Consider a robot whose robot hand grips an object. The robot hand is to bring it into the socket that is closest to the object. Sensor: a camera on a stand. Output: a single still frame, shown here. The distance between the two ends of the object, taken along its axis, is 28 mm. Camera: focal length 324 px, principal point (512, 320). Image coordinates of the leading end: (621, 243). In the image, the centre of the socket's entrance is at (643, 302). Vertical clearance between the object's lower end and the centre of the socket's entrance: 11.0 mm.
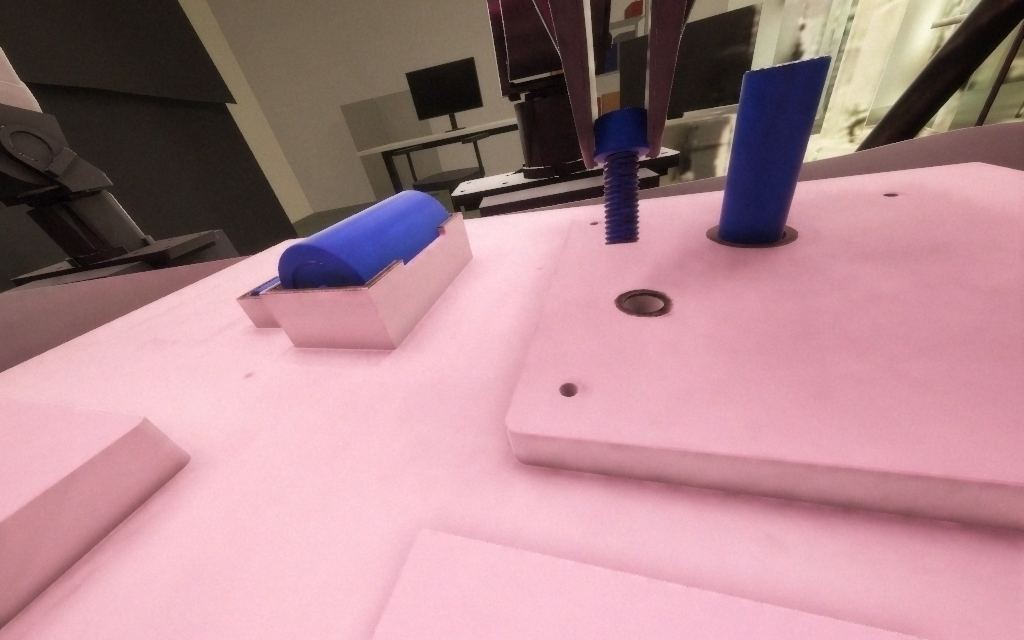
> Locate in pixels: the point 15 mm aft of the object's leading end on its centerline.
(621, 179)
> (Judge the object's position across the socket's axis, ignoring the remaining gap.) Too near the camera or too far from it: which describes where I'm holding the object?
Too far from it.
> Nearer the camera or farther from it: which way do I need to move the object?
Nearer the camera.
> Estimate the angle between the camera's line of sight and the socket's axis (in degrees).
58.6
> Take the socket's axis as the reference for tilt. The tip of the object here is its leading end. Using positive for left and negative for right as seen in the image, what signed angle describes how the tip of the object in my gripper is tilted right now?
-1.6°
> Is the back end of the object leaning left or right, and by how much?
Left, 1.6°
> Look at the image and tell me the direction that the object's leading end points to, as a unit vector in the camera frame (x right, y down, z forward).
[0.08, 0.98, 0.18]
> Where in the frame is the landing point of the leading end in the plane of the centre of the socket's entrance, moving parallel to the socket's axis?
(621, 283)
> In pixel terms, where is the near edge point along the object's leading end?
(621, 243)
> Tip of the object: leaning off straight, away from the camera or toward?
Toward
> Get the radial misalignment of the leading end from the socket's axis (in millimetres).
11.1
